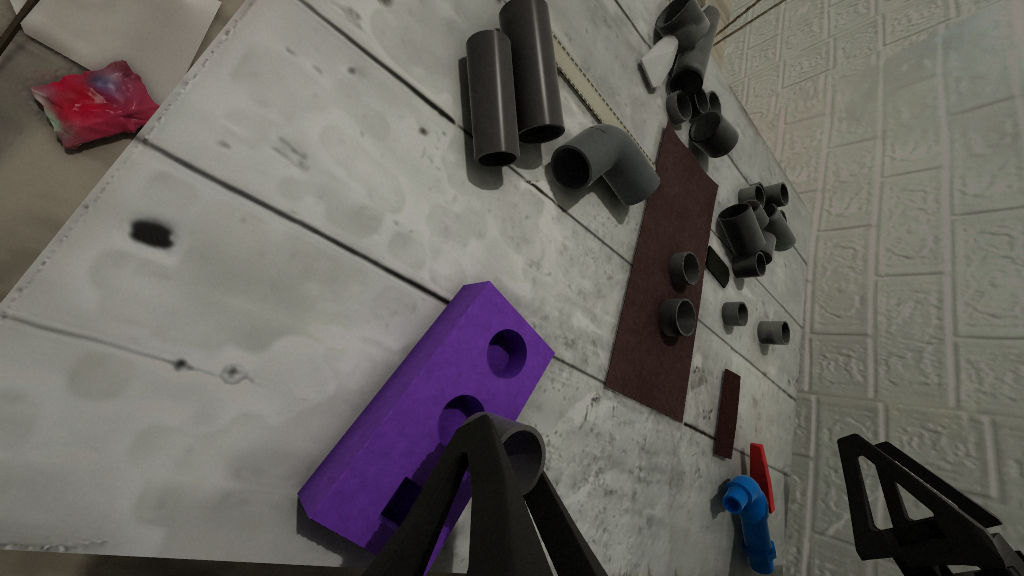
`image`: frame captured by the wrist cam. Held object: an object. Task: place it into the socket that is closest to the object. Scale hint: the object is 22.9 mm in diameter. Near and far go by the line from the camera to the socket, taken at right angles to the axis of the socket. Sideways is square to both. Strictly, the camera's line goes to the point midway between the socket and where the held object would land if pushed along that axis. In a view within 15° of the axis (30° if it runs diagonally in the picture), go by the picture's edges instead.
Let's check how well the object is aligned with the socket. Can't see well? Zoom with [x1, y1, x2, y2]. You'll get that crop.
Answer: [390, 360, 540, 510]
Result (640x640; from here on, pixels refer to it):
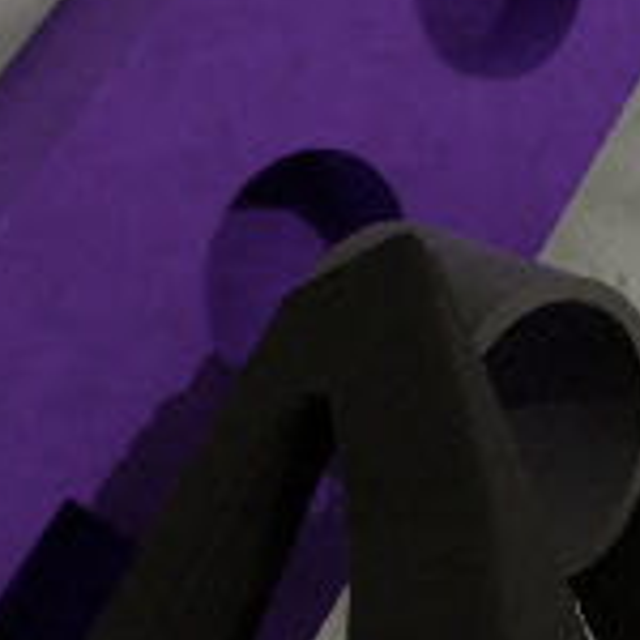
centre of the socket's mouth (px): x=309, y=268
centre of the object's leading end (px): x=387, y=352
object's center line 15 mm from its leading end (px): x=486, y=398
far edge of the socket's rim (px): x=397, y=306
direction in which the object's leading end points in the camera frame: [-0.61, 0.07, 0.79]
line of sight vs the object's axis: 36 degrees
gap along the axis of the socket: 2.15 cm
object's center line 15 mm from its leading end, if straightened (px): x=485, y=396
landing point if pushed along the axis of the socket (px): x=270, y=300
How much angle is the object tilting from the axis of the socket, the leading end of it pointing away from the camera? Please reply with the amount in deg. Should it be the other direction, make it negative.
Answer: -1
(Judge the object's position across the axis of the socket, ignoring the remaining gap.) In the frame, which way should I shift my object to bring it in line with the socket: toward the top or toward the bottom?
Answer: top
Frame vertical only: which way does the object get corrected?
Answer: Toward the top
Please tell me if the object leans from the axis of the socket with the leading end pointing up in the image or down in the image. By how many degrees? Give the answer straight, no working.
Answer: 0 degrees
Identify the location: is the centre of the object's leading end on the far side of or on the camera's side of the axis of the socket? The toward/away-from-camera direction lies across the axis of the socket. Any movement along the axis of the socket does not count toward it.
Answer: camera's side
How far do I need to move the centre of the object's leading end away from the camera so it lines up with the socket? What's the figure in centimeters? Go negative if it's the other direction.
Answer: 0.28
